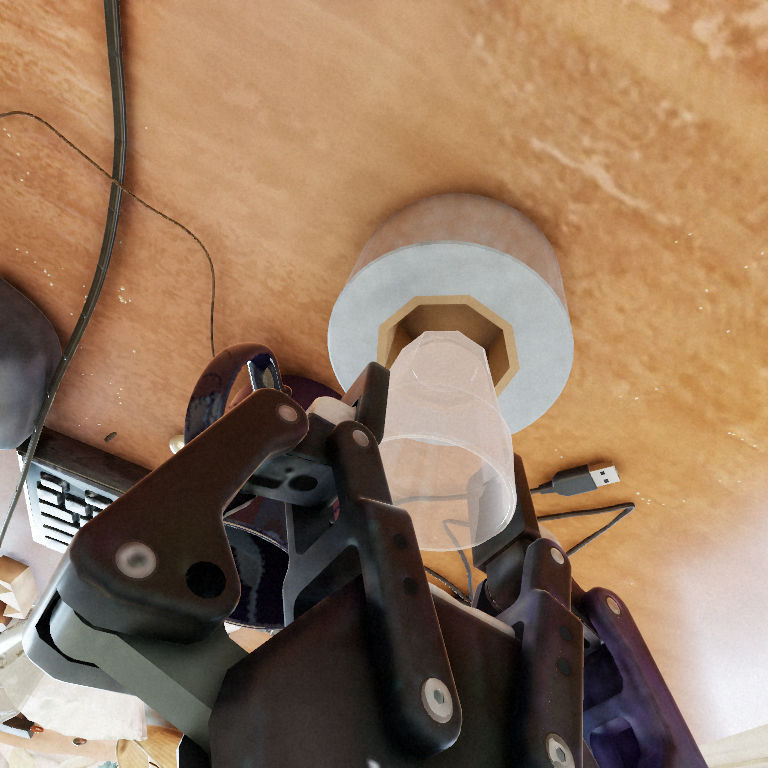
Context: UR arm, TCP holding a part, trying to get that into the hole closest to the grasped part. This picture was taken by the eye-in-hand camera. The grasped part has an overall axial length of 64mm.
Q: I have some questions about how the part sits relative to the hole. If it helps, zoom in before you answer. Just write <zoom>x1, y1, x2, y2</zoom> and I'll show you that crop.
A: <zoom>300, 270, 590, 560</zoom>
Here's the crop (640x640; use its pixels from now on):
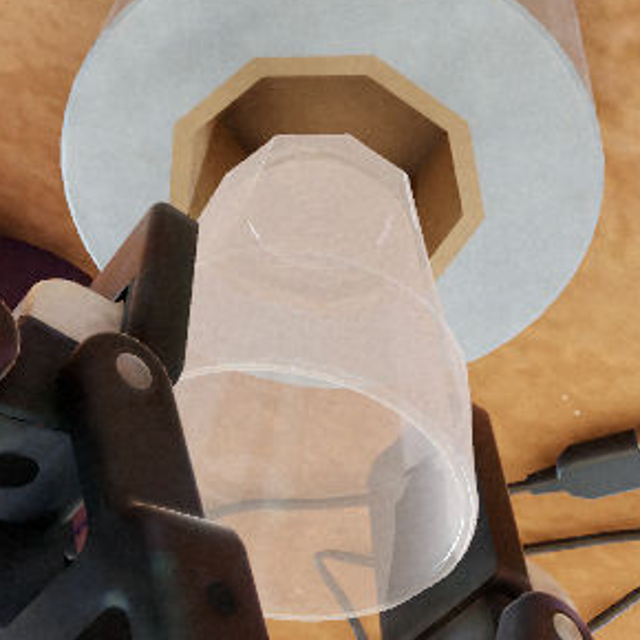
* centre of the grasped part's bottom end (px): [318, 211]
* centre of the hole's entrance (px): [321, 193]
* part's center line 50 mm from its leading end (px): [287, 427]
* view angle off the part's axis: 37 degrees
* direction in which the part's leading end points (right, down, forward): [0.17, -0.62, 0.77]
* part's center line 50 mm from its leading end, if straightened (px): [286, 420]
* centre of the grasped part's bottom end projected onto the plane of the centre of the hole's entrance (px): [319, 202]
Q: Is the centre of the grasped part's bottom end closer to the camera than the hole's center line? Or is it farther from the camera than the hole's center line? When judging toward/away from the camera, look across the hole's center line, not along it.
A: farther
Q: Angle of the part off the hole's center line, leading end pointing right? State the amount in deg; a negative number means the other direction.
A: 0
